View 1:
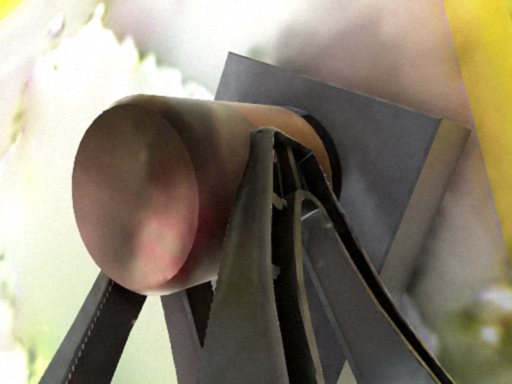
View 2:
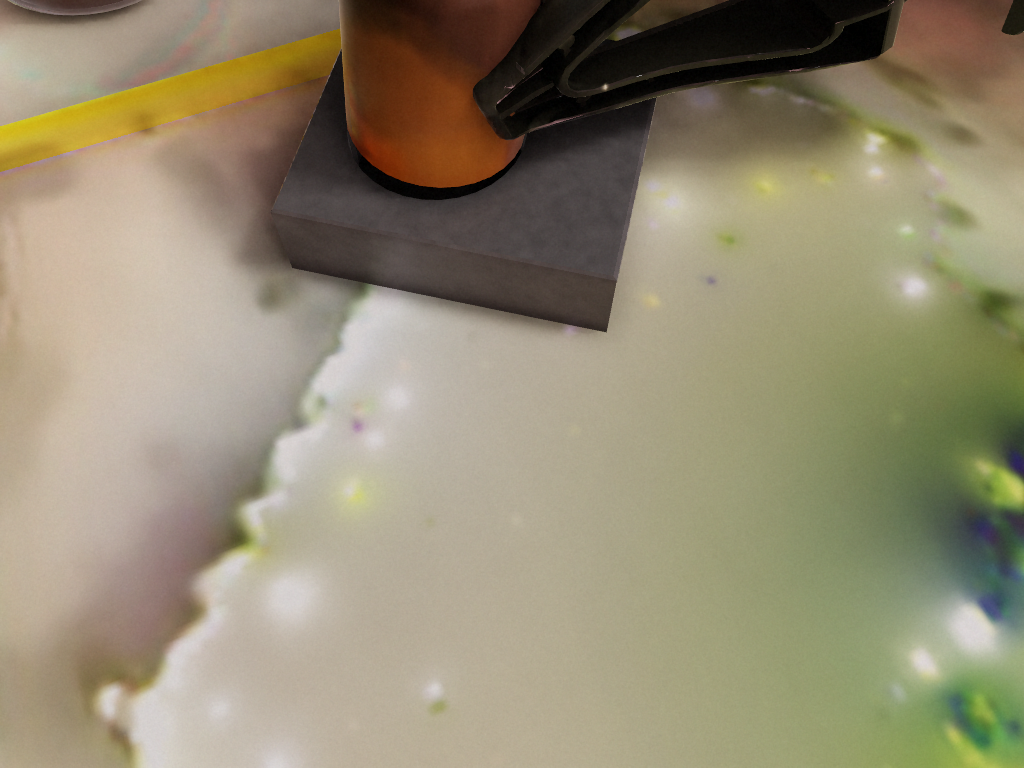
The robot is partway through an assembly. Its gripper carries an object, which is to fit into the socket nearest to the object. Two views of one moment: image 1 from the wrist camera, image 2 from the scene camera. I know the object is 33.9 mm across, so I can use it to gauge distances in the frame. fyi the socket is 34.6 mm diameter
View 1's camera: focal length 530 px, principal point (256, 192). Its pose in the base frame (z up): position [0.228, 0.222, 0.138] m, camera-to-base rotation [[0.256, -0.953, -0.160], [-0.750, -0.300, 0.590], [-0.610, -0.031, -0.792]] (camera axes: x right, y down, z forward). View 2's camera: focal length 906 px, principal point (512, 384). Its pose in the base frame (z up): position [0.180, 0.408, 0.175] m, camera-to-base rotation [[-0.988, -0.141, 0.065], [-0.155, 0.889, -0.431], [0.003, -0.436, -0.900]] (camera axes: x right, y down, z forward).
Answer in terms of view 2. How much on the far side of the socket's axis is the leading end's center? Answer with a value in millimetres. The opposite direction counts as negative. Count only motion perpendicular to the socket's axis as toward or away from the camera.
-0.6
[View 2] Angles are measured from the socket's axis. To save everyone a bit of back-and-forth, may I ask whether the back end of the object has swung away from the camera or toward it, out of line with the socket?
Away
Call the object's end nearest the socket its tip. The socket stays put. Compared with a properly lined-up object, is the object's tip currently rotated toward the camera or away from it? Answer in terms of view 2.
The tip is rotated 2° toward the camera.
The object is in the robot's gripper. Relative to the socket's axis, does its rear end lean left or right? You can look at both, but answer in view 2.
right
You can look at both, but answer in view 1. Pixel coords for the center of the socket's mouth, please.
(274, 181)
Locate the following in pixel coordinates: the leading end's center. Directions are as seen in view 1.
(264, 181)
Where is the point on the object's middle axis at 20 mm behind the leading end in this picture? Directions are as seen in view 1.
(206, 188)
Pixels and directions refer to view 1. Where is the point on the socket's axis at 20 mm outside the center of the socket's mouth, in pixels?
(215, 177)
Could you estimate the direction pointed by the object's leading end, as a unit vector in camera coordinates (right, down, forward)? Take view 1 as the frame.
[0.58, -0.08, 0.81]
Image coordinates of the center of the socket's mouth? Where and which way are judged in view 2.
(437, 127)
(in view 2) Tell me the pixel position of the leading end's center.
(436, 118)
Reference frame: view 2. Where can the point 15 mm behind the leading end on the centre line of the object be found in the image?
(440, 55)
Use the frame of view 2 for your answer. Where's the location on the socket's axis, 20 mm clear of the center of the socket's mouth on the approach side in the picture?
(429, 47)
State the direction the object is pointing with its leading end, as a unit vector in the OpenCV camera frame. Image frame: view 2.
[-0.11, 0.48, 0.87]
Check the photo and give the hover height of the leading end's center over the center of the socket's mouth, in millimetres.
3.0
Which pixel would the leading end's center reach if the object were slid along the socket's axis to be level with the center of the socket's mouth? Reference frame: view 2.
(438, 129)
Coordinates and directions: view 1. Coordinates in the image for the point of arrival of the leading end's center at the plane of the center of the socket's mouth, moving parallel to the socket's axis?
(272, 182)
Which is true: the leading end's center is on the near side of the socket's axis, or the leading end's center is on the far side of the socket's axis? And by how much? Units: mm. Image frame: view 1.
0.6 mm to the far side
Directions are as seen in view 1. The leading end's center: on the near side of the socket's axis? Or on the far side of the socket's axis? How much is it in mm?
0.6 mm to the far side
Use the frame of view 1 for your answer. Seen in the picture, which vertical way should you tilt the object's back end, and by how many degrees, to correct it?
Up, 6°
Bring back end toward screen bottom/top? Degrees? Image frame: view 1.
Toward screen top, 6°
